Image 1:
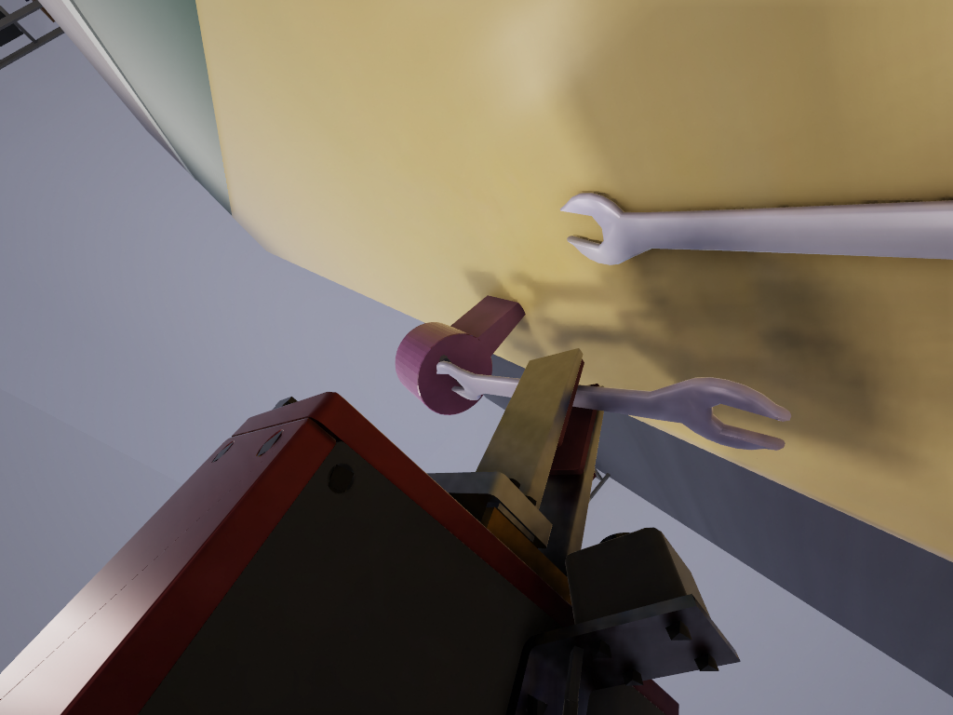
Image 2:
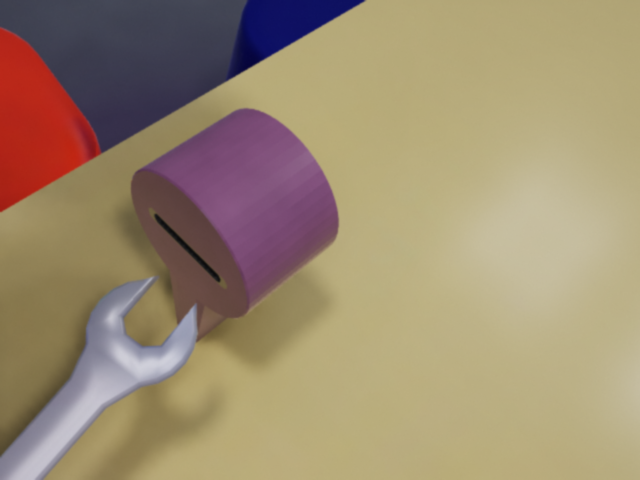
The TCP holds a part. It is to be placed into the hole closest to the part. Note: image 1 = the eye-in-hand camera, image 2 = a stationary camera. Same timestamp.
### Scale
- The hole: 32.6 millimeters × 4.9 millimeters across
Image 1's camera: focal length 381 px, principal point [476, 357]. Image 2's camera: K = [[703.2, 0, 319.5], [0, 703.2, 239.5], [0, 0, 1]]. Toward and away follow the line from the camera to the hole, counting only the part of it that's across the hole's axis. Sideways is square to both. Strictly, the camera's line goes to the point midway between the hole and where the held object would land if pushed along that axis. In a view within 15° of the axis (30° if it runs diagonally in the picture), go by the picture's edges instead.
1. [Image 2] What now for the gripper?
Swing the part's tail end 12° up in the image and 8° toward the camera, pivoting on its leading end. Shift the part 9 mm up in the image and 15 mm away from the camera. Then guide it straight in.

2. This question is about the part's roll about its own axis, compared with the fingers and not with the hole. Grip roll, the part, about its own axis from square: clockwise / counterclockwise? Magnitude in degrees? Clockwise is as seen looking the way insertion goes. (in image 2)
0°
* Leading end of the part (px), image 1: [445, 379]
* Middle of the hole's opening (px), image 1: [457, 375]
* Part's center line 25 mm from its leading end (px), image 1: [467, 382]
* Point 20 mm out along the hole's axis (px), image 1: [472, 384]
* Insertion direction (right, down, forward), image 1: [-0.52, -0.26, 0.82]
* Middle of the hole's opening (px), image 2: [186, 247]
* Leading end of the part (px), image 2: [178, 289]
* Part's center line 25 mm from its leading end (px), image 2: [120, 355]
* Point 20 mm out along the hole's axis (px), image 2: [136, 282]
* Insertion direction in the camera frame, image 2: [0.68, -0.55, 0.48]
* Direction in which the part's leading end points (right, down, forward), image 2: [0.60, -0.73, 0.34]
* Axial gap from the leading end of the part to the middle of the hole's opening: 15 mm
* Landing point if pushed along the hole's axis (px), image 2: [217, 260]
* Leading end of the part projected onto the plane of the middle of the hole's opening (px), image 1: [434, 372]
